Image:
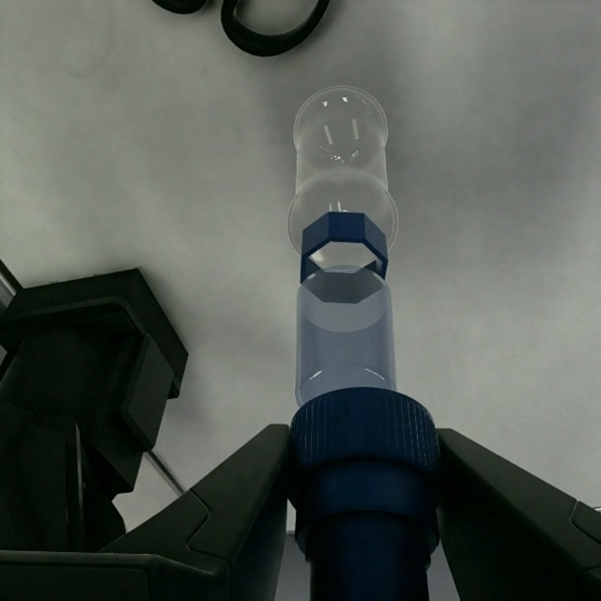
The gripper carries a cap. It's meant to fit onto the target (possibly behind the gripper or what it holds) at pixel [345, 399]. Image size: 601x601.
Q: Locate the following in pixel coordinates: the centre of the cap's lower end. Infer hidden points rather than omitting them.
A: [361, 431]
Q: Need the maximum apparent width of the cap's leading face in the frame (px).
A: 145 px
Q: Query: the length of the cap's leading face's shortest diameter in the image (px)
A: 84 px
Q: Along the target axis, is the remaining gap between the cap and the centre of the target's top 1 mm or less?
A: no
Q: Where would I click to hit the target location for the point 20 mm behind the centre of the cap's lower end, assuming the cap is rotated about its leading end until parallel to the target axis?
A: [366, 533]
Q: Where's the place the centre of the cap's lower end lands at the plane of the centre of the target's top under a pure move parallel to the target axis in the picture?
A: [360, 406]
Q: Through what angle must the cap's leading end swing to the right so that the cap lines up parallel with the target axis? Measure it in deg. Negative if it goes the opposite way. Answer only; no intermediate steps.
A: 0.0
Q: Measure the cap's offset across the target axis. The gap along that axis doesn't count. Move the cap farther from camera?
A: No
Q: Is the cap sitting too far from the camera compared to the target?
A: Yes
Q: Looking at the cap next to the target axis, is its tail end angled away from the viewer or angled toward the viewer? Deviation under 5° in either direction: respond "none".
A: none
